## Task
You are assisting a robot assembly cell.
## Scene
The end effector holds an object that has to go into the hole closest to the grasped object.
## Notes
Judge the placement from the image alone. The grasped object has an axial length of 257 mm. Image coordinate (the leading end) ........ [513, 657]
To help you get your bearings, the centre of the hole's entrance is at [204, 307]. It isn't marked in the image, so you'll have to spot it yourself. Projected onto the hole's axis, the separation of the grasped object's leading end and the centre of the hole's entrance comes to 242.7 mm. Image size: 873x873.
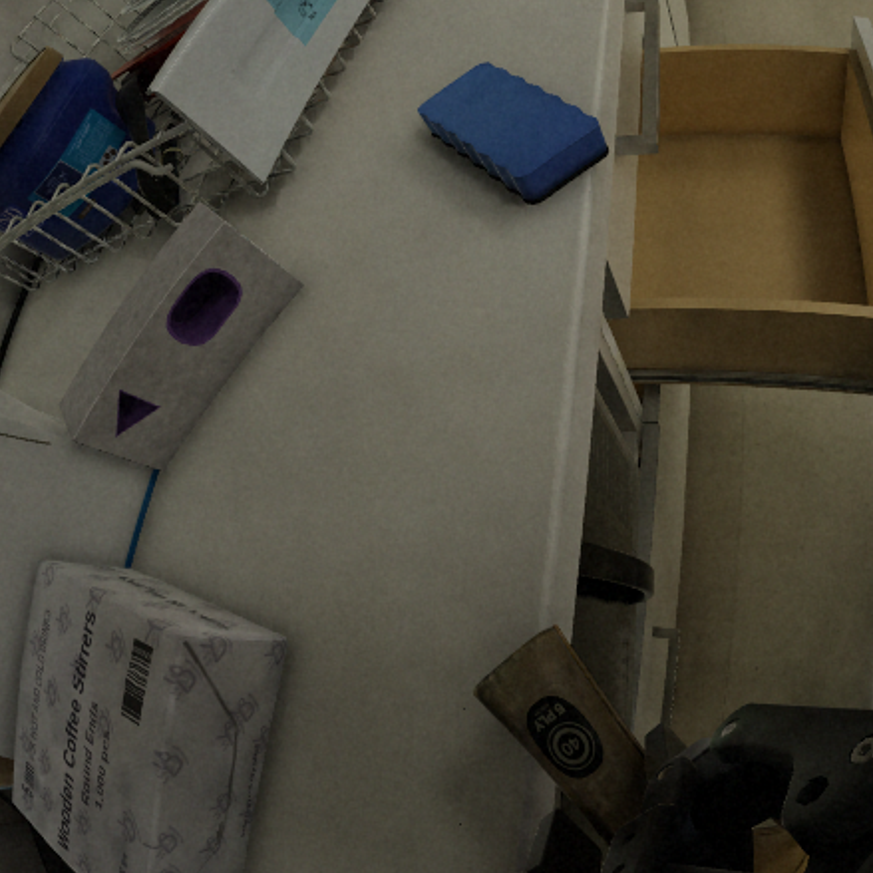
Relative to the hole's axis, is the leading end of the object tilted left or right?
right

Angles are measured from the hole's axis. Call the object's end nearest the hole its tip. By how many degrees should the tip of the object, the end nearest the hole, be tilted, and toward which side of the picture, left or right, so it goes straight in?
6° to the left

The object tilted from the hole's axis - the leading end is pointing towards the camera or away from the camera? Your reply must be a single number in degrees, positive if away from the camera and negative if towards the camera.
-7

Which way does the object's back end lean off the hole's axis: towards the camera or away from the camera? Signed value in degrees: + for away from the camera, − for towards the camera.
7
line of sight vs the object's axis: 83°
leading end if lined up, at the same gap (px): [514, 656]
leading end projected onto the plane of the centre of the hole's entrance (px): [203, 308]
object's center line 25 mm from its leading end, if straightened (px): [568, 716]
